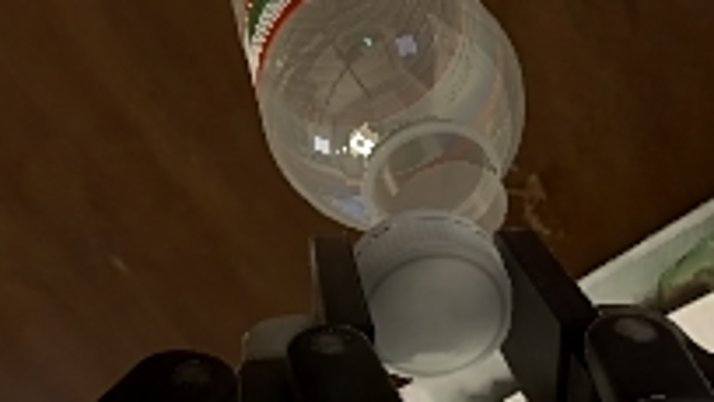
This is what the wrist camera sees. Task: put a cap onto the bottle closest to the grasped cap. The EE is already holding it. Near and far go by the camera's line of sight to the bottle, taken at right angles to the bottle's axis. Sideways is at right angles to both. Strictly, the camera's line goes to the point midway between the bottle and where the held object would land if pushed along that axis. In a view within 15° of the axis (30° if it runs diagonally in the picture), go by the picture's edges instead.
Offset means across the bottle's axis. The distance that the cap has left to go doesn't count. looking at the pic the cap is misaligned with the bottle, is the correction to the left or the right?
to the right
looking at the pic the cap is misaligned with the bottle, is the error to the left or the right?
to the left
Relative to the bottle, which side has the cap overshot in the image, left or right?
Left
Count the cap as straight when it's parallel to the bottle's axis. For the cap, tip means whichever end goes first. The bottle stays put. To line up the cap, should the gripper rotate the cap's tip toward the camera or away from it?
Rotate the tip 9° toward the camera.
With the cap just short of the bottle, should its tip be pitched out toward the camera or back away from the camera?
Out toward the camera
